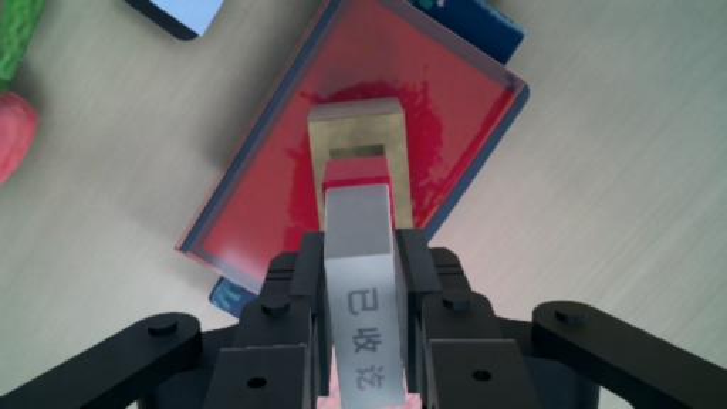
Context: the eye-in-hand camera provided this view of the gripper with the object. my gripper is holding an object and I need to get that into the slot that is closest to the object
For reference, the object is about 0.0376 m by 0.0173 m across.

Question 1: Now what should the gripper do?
Shift the object 4.2 mm away from the viewer. Then push it straight in.

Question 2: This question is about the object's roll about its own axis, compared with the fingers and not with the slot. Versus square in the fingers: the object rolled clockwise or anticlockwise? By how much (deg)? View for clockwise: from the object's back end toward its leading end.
Anticlockwise, 4 degrees

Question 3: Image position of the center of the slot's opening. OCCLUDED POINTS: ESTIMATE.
(360,204)

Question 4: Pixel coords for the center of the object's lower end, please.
(361,220)

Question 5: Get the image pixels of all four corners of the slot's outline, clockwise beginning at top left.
(325,149), (384,143), (394,257), (338,262)

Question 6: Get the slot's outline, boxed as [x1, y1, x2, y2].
[325, 143, 394, 262]

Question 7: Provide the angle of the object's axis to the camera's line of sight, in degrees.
20 degrees

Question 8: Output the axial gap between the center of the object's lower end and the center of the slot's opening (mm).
28.5 mm

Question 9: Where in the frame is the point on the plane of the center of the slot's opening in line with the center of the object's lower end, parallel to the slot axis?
(360,192)
